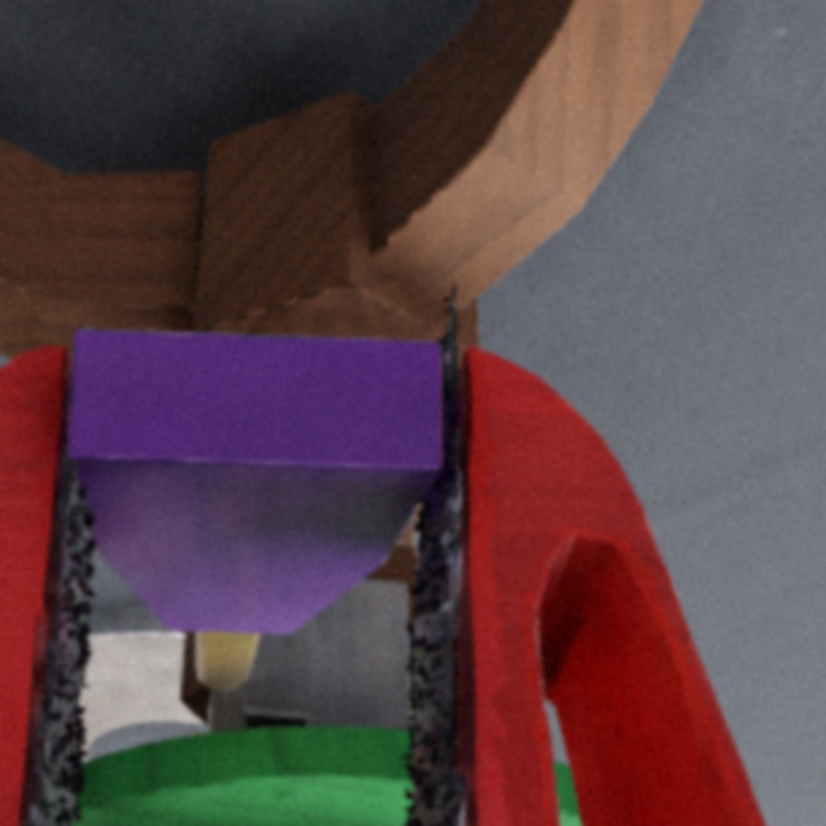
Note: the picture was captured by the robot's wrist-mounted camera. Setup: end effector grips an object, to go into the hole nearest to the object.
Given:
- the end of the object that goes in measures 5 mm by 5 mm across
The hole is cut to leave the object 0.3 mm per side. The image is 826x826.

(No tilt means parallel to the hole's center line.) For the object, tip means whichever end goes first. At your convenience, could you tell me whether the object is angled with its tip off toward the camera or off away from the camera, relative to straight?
Away

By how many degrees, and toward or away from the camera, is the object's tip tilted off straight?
21 degrees, away from the camera.

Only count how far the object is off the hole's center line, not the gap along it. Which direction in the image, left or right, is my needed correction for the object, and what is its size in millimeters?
Right, 6 mm

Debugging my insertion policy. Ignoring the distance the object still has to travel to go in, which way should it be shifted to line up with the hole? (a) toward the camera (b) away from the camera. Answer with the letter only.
a

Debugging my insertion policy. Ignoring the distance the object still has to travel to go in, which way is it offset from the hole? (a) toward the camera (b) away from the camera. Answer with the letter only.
b

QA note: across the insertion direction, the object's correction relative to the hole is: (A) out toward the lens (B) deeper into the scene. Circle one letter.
A
